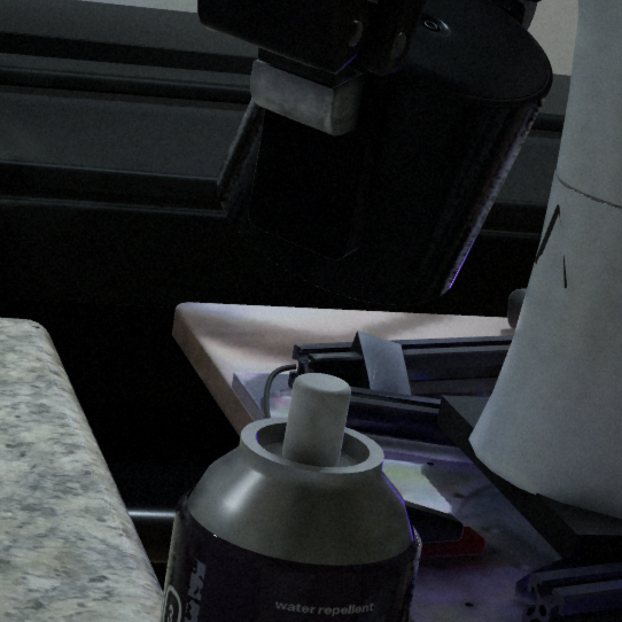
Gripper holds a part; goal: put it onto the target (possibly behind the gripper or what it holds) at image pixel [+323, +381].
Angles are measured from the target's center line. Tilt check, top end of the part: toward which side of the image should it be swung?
Left
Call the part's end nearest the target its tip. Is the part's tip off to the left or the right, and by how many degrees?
The left, 14°
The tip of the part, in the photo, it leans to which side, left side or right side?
left
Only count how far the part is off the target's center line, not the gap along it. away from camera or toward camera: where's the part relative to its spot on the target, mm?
away from camera, 1.1 mm
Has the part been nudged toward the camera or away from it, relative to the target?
Away from it
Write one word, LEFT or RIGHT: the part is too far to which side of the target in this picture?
LEFT
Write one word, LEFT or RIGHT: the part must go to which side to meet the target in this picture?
RIGHT
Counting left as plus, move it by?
-2.3 mm
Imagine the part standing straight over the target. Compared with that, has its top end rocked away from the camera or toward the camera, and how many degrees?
Toward the camera, 15 degrees.
